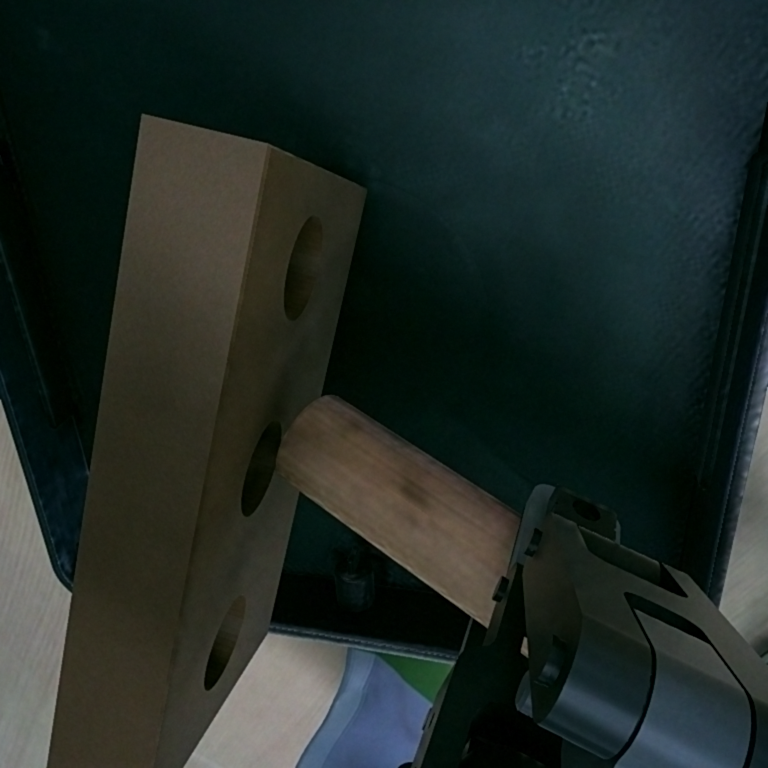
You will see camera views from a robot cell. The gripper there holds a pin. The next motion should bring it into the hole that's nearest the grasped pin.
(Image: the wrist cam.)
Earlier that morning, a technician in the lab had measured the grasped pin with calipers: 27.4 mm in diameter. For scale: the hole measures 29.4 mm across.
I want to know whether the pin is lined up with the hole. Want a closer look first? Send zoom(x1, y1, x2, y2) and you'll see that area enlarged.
zoom(220, 200, 690, 670)
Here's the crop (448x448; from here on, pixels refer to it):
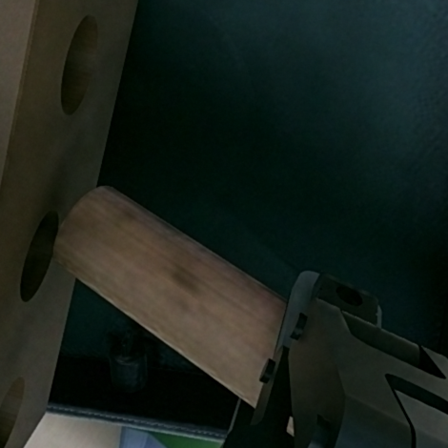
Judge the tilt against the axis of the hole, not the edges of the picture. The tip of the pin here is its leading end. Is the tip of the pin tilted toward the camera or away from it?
away
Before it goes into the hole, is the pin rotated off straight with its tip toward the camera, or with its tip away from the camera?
It's rotated with its tip away from the camera.
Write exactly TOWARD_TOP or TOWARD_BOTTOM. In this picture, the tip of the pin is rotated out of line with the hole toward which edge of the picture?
TOWARD_TOP
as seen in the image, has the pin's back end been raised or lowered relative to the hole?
it's been lowered.
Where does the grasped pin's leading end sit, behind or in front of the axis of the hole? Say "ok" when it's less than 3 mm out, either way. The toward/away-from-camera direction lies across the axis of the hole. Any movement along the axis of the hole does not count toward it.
in front
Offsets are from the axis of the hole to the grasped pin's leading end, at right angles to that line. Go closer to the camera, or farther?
Farther.
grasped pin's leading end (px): (83, 224)
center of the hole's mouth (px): (40, 255)
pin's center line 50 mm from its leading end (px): (224, 320)
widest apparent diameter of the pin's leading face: 94 px
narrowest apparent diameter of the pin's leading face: 38 px
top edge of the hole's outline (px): (55, 209)
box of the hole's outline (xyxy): [20, 209, 58, 302]
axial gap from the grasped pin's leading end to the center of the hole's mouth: 11.6 mm
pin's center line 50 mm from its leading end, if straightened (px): (248, 272)
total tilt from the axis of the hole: 21°
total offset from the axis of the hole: 14.7 mm
